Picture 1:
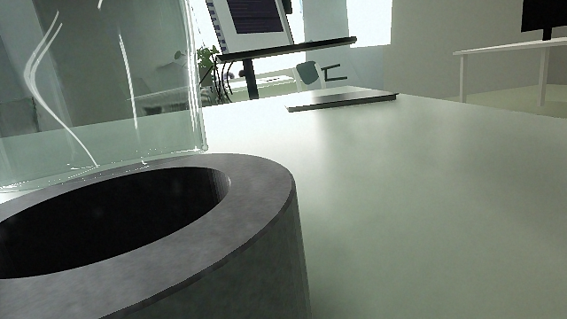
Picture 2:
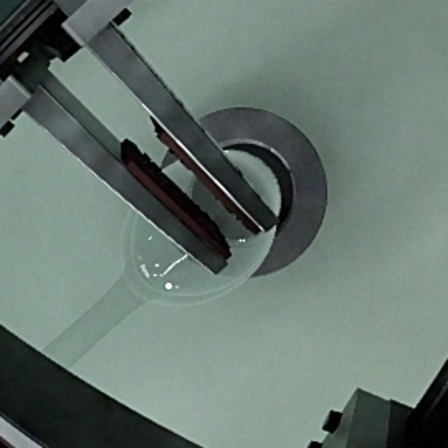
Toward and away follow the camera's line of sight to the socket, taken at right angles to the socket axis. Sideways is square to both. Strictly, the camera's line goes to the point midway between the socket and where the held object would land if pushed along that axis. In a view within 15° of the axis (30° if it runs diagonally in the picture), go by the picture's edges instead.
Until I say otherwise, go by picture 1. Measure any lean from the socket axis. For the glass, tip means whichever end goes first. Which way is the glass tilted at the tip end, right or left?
Left

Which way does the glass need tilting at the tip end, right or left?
Right

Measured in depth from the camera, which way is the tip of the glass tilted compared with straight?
Toward the camera

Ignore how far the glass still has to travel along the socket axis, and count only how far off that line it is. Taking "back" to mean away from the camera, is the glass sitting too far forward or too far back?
too far back

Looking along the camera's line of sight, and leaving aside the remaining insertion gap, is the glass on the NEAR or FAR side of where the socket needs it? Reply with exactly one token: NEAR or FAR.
FAR

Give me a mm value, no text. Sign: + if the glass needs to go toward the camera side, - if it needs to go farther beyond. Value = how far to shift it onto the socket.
2.9

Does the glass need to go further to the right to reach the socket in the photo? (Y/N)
N

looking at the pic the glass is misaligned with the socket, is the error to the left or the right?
to the right
